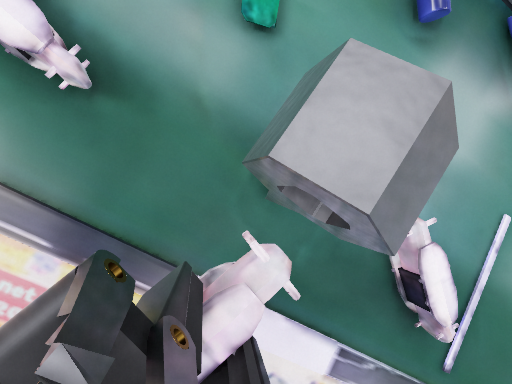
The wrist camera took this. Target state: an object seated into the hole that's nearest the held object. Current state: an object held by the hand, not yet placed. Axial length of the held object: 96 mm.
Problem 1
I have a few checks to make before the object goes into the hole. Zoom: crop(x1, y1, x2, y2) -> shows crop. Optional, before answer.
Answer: crop(130, 94, 420, 384)
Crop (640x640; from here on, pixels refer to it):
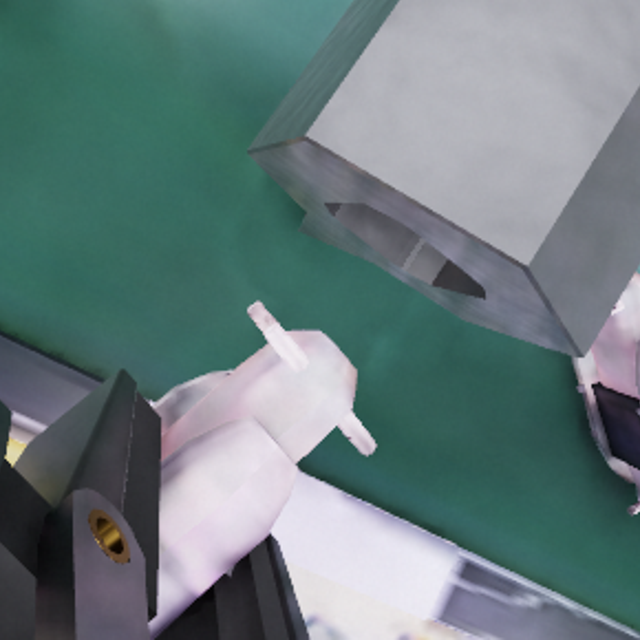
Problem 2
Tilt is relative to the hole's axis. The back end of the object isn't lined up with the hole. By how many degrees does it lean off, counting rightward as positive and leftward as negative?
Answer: -16°
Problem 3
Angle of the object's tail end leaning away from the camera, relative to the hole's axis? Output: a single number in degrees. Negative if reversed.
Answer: -1
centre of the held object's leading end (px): [337, 350]
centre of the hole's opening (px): [401, 248]
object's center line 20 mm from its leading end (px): [258, 418]
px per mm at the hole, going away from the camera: 1.0
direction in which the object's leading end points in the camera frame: [0.77, -0.63, 0.11]
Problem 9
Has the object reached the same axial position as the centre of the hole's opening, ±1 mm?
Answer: no
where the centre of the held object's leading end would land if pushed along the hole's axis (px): [403, 250]
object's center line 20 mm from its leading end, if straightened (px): [280, 438]
